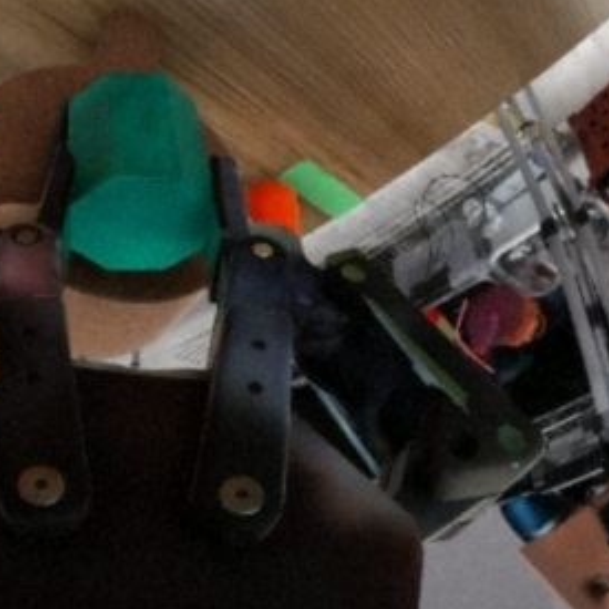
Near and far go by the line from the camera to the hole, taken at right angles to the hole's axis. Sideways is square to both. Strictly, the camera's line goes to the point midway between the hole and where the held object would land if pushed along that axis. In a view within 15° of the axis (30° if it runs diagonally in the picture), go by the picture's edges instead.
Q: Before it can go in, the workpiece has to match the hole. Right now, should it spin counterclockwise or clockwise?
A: clockwise

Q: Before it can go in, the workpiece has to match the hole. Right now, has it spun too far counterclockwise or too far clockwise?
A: counterclockwise

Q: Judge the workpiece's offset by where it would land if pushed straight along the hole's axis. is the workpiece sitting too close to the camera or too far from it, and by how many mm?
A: too close to the camera, 18 mm

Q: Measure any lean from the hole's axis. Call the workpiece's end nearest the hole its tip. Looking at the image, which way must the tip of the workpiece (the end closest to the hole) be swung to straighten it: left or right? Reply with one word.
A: left

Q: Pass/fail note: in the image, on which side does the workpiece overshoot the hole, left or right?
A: Right
